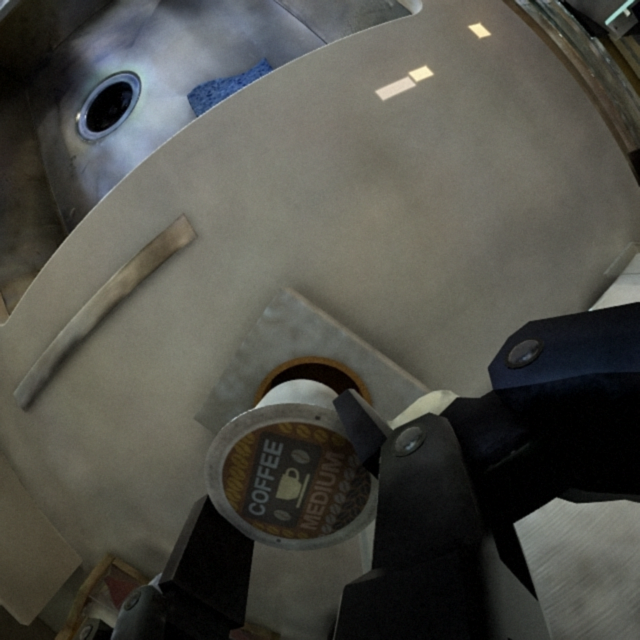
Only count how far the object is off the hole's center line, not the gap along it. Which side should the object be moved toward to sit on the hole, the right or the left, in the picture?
right
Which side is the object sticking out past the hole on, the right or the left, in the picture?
left
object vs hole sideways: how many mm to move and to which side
3 mm, right
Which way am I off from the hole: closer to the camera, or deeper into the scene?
Deeper into the scene.
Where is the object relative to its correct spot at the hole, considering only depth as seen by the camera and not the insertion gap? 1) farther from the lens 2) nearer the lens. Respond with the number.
1
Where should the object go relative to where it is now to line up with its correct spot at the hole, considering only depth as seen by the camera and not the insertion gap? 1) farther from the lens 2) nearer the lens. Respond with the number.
2
